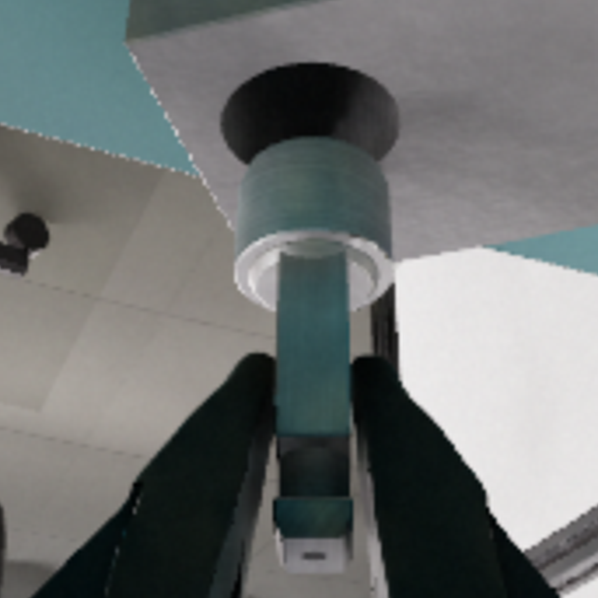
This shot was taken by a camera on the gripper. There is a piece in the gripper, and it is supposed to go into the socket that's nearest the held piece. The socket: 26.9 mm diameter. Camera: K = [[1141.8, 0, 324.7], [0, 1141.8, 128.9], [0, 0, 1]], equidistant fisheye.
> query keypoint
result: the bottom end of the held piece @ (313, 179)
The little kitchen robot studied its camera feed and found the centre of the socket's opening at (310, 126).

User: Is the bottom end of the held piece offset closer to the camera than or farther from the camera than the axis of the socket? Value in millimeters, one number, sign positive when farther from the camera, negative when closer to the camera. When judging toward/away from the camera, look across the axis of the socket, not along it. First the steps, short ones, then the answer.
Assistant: Leading end at (313, 179), socket at (310, 126)
Gap along the axis ≈ 10.5 mm
Pushed straight in, it lands at (312, 124)
Its miss has a component of 1.5 px closer to the camera
Scale that way ≈ 4.46 px/mm
Offset = 1.5 / 4.46 = 0.3 mm
So: -0.3
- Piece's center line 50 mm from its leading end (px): (314, 509)
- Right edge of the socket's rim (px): (401, 124)
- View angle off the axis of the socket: 48°
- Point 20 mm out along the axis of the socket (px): (312, 234)
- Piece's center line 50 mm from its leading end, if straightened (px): (320, 507)
